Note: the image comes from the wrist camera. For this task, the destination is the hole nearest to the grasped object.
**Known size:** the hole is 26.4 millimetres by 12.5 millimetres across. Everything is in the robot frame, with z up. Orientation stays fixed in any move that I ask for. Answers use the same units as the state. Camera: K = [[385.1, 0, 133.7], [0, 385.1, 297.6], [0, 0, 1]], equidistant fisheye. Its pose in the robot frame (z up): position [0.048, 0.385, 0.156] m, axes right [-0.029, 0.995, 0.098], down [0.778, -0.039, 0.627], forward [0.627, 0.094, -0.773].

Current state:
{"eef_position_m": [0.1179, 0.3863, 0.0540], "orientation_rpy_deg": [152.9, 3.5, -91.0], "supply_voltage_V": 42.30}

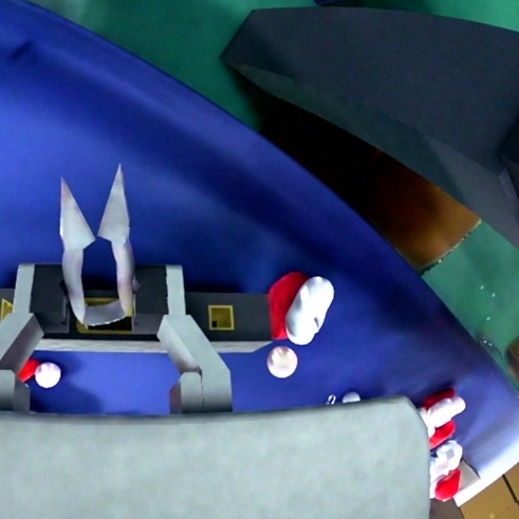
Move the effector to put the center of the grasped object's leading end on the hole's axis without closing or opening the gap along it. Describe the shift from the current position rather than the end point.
[0.0000, 0.0052, 0.0002]
